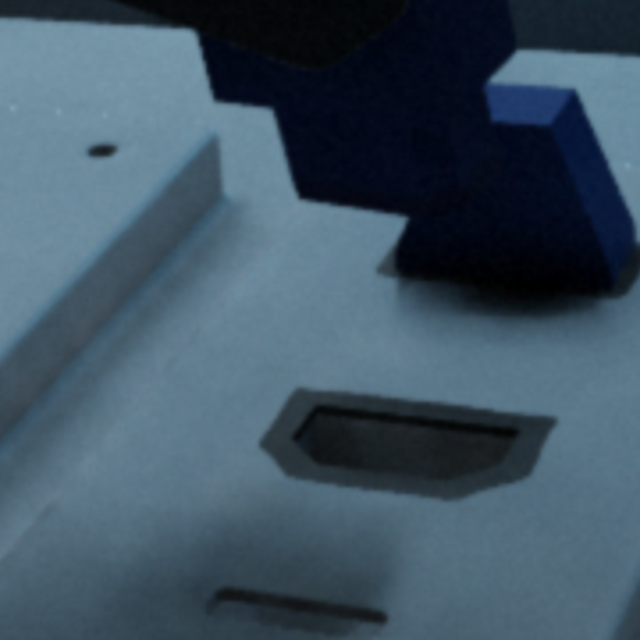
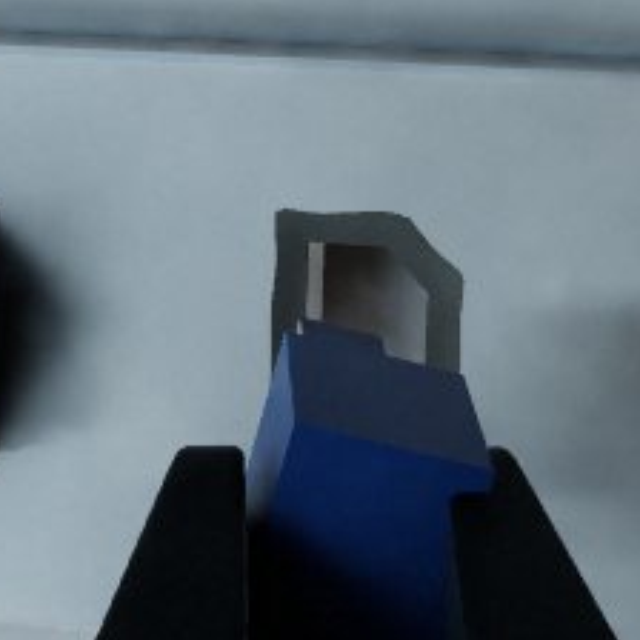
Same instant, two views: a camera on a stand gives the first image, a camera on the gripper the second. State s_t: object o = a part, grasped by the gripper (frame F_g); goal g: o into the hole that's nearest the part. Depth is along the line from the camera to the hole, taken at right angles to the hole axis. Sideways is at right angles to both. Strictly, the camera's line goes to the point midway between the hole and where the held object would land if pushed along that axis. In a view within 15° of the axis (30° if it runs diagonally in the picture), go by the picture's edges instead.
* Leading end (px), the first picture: (389, 183)
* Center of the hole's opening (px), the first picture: (400, 444)
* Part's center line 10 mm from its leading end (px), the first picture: (366, 76)
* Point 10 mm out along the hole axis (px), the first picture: (395, 339)
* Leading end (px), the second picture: (324, 437)
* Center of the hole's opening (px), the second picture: (363, 354)
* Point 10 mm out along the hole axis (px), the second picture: (349, 386)
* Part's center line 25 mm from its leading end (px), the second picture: (340, 597)
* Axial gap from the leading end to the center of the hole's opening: 24.1 mm
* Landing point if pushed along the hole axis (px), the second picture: (361, 354)
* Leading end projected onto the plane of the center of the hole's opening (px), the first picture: (400, 443)
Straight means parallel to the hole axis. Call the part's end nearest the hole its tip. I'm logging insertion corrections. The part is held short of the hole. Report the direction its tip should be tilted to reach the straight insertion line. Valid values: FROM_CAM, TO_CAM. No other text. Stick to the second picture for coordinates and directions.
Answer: FROM_CAM
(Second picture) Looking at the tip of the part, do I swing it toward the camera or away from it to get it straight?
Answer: Away
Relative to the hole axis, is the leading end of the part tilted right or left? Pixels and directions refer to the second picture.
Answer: Left
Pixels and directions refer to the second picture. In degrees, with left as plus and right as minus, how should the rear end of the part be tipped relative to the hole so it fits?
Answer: +11°
